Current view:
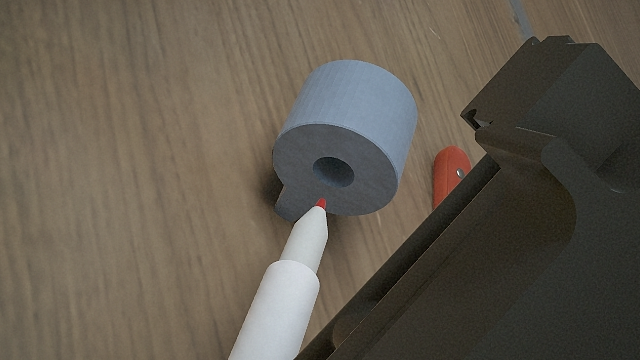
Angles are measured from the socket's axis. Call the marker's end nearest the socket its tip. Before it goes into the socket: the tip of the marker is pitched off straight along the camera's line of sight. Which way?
Away from the lens
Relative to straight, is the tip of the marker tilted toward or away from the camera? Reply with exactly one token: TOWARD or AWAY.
AWAY
